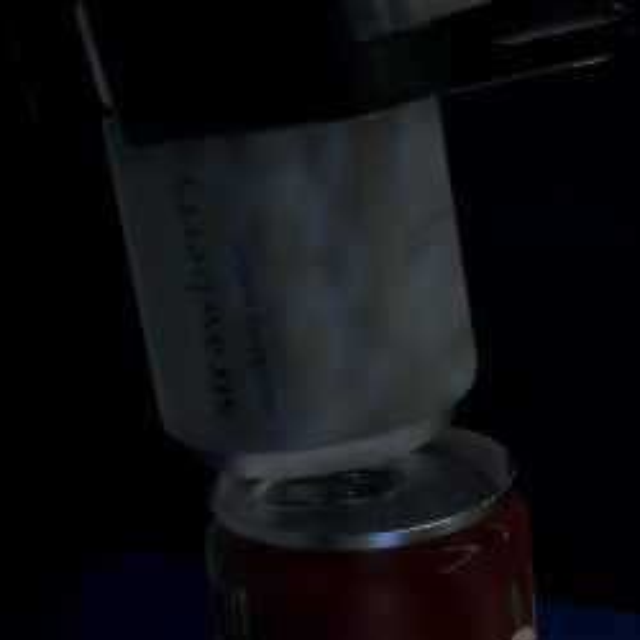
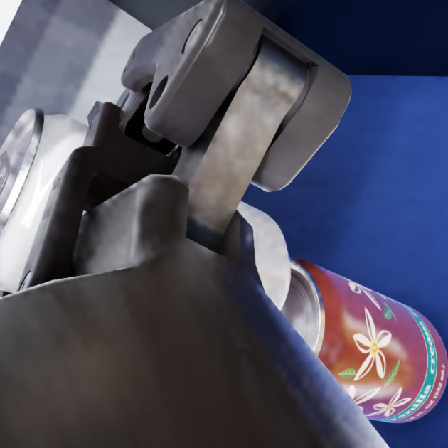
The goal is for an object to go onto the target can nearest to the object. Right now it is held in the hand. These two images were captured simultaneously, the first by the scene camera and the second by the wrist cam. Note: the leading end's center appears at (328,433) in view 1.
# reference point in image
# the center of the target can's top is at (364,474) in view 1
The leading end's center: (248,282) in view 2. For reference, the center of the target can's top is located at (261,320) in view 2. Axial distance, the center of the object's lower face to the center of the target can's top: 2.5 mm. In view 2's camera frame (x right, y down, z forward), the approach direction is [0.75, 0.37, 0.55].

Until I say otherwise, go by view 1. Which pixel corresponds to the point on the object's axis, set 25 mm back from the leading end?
(305,302)

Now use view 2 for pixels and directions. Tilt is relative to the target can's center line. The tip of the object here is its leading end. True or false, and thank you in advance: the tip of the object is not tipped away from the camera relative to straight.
True

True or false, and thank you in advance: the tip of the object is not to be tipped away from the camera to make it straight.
False

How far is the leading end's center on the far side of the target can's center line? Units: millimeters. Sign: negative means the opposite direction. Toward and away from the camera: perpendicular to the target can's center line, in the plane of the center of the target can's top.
10.0

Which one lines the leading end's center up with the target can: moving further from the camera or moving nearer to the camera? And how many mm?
nearer, 10.0 mm

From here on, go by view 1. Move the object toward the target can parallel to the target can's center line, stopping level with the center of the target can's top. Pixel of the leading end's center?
(329,446)

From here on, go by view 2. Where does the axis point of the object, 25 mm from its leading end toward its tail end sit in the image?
(201,264)

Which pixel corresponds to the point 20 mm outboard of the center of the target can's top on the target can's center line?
(226,309)

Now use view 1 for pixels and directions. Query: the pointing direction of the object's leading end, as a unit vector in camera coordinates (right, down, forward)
[0.12, 0.94, 0.31]

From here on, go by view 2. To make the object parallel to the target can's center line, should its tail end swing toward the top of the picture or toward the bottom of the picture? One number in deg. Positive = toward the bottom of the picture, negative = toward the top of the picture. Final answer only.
1

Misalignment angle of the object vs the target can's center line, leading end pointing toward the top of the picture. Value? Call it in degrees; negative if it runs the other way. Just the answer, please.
-1

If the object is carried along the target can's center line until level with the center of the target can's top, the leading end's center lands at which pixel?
(253,284)

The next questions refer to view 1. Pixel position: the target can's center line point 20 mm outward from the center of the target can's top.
(356,367)

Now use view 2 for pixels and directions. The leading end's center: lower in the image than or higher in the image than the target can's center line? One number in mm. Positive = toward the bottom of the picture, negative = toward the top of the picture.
-12.6
